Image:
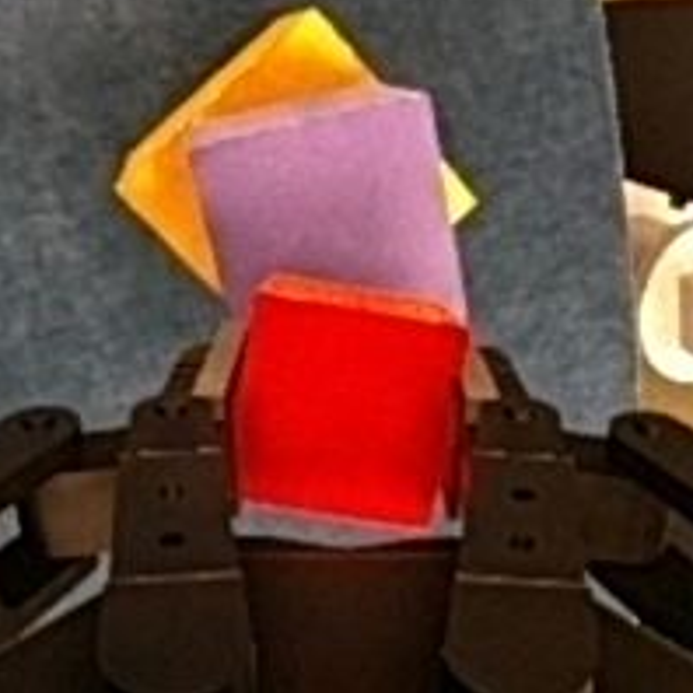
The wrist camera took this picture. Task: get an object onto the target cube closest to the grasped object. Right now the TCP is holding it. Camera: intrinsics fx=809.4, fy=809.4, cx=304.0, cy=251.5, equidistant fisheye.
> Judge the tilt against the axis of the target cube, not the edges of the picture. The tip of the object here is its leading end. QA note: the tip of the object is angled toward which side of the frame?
Right
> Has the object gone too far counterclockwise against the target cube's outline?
No
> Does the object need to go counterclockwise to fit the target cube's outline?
Yes
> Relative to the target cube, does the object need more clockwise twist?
No.
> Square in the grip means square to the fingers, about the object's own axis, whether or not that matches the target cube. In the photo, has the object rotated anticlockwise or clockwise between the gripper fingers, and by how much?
It has rotated 9° clockwise between the fingers.
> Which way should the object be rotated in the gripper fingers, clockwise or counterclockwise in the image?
Counterclockwise
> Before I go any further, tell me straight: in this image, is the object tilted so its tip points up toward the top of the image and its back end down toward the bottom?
No
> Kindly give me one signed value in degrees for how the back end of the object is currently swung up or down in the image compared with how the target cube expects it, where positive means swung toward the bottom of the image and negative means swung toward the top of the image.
-11°
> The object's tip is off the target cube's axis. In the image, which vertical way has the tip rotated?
Down
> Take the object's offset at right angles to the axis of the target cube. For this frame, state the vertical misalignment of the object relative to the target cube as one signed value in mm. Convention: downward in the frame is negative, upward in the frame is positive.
-25 mm
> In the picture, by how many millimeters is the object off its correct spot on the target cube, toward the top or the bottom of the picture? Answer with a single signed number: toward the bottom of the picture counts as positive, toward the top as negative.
+25 mm
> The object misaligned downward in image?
Yes
